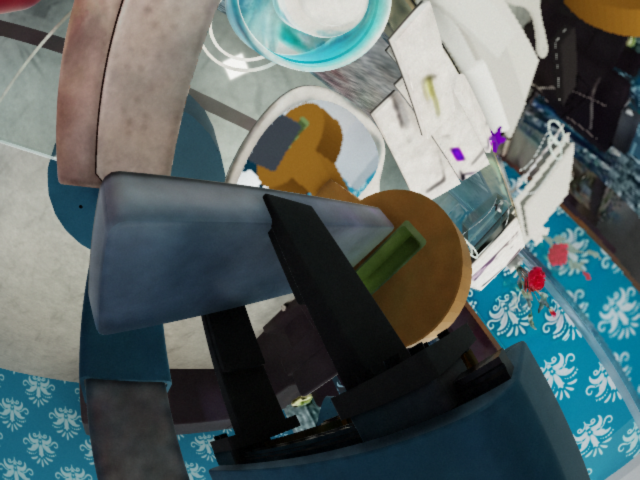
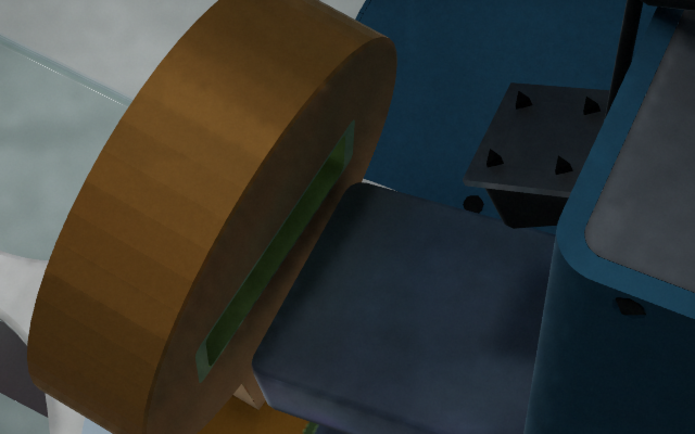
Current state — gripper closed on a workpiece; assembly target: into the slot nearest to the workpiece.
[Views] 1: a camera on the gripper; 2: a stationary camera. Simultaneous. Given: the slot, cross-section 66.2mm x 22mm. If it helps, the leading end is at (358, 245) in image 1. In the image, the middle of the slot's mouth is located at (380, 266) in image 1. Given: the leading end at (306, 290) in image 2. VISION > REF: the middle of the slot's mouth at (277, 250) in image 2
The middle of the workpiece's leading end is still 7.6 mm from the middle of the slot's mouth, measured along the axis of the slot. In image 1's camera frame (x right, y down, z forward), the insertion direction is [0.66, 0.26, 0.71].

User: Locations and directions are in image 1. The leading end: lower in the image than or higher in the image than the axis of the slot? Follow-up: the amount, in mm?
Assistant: Higher, 8 mm

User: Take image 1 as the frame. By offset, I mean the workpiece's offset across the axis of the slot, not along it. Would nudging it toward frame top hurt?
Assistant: Yes

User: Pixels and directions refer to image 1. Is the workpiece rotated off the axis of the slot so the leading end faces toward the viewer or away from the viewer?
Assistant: Away

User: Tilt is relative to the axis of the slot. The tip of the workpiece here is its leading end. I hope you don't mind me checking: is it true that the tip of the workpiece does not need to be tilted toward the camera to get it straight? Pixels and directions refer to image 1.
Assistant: No

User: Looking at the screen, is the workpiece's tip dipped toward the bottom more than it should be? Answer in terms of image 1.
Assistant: No

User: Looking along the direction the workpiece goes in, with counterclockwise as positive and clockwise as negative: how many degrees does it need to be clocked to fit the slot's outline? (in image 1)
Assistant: 5°

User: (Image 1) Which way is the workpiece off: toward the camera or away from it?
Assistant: Away from the camera, 20 mm.

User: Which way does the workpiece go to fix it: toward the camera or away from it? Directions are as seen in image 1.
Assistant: Toward the camera, 20 mm.
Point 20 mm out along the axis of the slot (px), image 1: (365, 261)
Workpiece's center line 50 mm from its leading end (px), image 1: (320, 249)
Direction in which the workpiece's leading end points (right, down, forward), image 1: [0.58, -0.03, 0.82]
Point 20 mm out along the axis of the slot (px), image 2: (344, 288)
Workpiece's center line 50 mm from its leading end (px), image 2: (477, 342)
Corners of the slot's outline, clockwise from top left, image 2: (345, 132), (343, 168), (209, 369), (205, 340)
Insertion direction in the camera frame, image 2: [-0.86, -0.48, 0.19]
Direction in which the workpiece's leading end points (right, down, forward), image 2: [-0.88, -0.25, 0.41]
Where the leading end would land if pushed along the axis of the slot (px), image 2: (281, 276)
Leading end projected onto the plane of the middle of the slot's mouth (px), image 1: (364, 248)

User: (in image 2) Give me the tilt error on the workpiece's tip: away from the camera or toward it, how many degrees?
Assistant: Away from the camera, 14°

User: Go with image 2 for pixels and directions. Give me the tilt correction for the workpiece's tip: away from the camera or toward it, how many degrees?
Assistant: Toward the camera, 14°
